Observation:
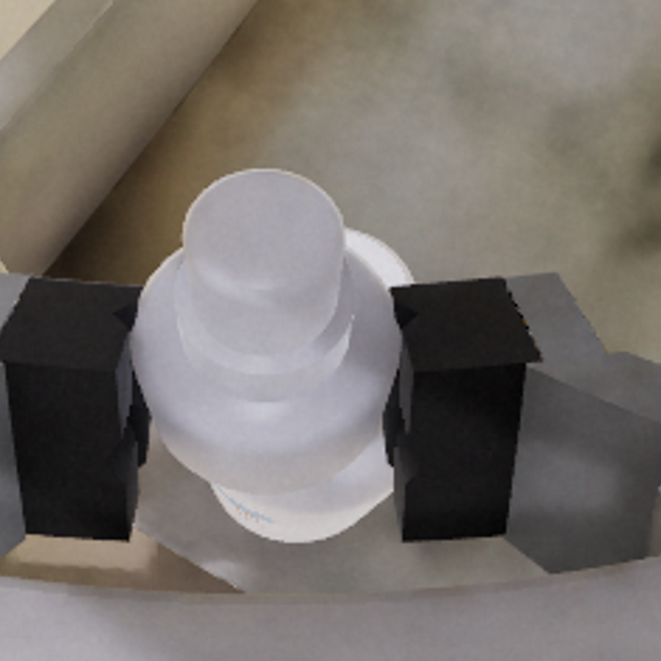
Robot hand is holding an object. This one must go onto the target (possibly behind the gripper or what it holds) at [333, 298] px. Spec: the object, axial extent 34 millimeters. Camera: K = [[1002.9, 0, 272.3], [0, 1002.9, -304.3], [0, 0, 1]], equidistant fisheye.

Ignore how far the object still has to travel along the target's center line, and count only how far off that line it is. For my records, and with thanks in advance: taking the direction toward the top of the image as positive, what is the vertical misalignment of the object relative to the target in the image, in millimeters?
-10 mm
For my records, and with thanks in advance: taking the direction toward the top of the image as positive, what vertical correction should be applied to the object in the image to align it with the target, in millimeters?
+10 mm
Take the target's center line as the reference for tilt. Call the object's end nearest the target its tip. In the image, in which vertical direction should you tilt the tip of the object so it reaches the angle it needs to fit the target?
Up
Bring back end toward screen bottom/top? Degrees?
Toward screen bottom, 6°
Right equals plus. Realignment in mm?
6 mm
